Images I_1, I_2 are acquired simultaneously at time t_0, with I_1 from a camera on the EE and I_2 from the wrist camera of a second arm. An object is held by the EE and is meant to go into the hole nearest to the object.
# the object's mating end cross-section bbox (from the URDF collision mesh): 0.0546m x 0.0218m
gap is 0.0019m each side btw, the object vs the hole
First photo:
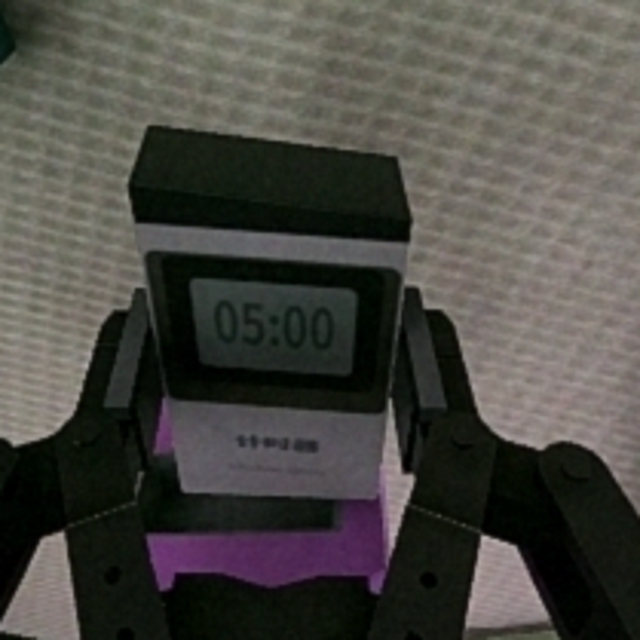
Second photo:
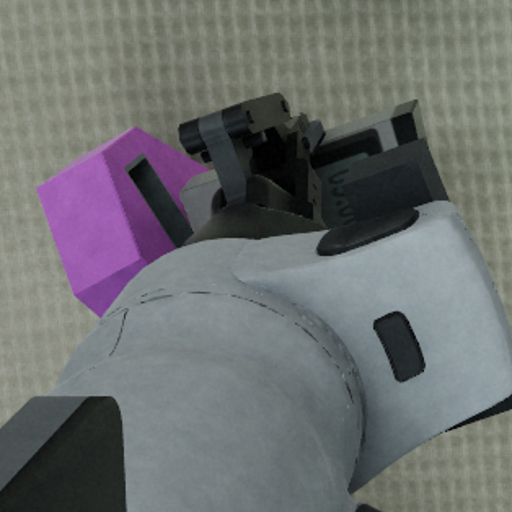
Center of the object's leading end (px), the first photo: [279, 461]
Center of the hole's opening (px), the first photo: [233, 488]
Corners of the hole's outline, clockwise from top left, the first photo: [147, 455], [332, 446], [333, 528], [128, 533]
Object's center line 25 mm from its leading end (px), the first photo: [281, 407]
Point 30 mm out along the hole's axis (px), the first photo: [208, 423]
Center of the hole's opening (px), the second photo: [174, 222]
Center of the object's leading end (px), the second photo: [207, 242]
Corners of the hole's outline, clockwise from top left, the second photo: [127, 172], [145, 157], [218, 270], [203, 289]
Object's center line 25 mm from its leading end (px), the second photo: [262, 225]
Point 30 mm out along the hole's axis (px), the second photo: [235, 189]
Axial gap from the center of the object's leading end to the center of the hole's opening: 6.0 mm
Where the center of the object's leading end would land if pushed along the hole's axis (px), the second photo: [195, 248]
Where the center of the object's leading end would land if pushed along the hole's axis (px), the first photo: [283, 474]

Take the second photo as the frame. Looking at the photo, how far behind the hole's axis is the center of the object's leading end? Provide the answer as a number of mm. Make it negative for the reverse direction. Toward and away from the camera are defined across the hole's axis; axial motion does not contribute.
+6.1

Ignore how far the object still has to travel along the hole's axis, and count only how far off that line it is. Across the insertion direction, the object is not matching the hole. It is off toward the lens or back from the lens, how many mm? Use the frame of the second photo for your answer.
Back from the lens, 6.1 mm.

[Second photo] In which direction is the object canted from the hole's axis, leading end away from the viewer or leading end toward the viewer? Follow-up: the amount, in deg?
0 degrees

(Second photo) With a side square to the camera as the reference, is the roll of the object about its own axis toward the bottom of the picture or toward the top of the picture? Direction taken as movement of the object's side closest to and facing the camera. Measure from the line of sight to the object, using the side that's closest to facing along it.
Down

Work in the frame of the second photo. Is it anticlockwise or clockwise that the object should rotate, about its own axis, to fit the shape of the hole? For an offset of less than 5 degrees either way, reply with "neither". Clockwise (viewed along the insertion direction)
neither

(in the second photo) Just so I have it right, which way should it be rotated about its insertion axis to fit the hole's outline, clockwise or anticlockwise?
Clockwise

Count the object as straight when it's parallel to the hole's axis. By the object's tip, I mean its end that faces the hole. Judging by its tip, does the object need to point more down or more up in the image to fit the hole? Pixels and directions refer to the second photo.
down

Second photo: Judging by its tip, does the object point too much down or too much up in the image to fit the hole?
up

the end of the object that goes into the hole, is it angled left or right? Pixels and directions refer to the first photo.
left

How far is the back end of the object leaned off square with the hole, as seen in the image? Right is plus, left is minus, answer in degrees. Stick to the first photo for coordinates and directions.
10°
